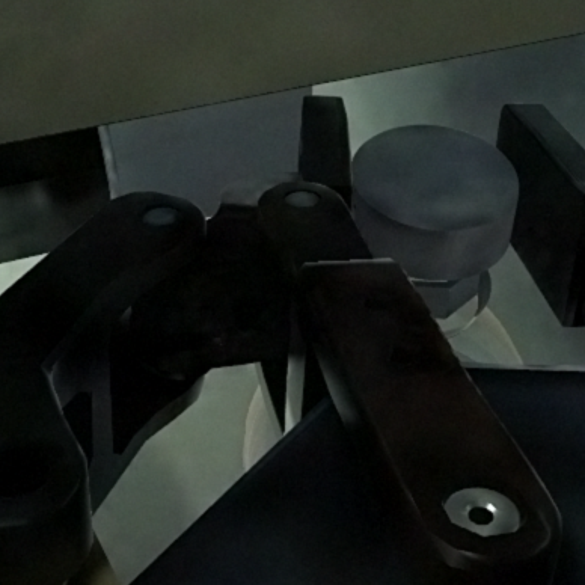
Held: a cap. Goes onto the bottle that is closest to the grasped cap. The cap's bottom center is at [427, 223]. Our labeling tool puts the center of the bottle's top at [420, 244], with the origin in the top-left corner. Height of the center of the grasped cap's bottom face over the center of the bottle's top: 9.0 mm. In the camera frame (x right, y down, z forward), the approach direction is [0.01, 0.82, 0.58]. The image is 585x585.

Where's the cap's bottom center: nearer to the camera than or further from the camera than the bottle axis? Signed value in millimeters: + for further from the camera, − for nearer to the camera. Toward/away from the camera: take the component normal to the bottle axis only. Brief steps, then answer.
Bottom at [427, 223], bottle at [420, 244]
Gap along the axis ≈ 9.0 mm
Pushed straight on, it lands at [422, 260]
Its miss has a component of 16.1 px nearer to the camera
Scale that way ≈ 3.89 px/mm
Offset = 16.1 / 3.89 = 4.1 mm
Answer: -4.1
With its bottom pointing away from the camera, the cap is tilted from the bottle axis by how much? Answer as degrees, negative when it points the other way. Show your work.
If it were straight, the cap would be seen about 48° from end-on
It's seen about 48° from end-on
Its top leans 48 - 48 = 0°
Answer: 0
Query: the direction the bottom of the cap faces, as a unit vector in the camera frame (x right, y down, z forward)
[0.01, 0.82, 0.58]
